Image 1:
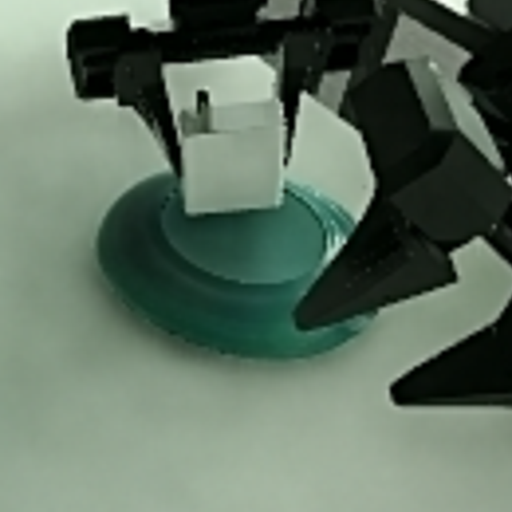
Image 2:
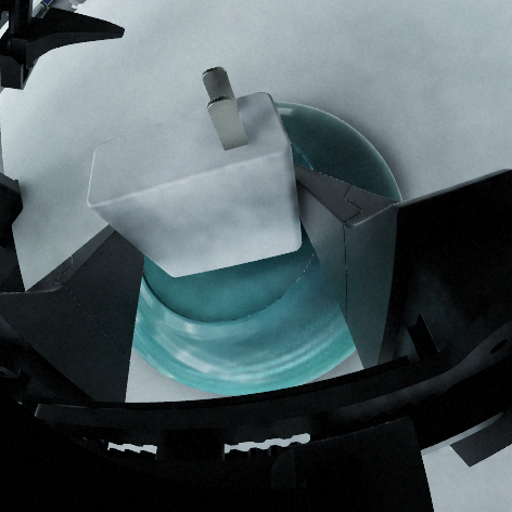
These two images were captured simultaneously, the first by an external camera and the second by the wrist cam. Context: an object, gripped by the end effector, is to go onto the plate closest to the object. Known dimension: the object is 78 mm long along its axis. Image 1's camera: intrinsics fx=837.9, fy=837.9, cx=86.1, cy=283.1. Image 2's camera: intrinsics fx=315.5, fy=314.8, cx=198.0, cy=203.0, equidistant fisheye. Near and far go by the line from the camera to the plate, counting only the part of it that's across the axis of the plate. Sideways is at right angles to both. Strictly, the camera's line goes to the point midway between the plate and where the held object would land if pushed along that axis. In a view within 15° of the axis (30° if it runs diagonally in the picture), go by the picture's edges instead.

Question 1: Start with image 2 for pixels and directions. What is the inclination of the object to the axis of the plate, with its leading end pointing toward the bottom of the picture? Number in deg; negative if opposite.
+10
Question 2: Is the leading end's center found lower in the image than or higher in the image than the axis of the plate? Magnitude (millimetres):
Lower, 5.1 mm
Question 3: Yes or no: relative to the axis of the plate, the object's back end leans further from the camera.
No
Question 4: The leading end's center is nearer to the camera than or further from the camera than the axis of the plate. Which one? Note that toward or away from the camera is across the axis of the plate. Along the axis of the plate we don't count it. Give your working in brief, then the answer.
Image 2: leading end at (230, 238), plate at (221, 216)
Image 1: leading end at (230, 197), plate at (241, 226)
Let g be the gap along the axis, d the offset away from image 2's camera, and s the offset downward in image 2
s ≈ 5.1 mm
In image 2 it looks -9.3 mm out along the axis: 0.56 g + 0.83 d - 0.02 s = -9.3
In image 1 it looks 16.3 mm out along the axis: 0.78 g - 0.38 d + 0.5 s = 16.3
Solving: g = 9.2 mm, d = -17.3 mm
Answer: Nearer
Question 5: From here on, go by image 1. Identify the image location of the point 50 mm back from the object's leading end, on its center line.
(231, 133)
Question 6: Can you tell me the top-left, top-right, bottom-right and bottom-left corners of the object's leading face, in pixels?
(181, 187), (274, 178), (281, 206), (185, 215)
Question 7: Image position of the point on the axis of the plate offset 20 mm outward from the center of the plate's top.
(247, 201)
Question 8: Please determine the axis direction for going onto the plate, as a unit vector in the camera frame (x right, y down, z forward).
[-0.06, 0.71, 0.70]
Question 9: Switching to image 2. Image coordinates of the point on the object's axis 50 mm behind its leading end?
(191, 170)
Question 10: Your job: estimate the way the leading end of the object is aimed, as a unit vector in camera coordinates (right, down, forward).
[0.32, 0.51, 0.80]
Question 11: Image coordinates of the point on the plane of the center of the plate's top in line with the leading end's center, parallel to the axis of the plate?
(238, 245)
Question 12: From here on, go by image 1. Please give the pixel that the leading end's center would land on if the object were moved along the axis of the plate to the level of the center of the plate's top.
(228, 208)
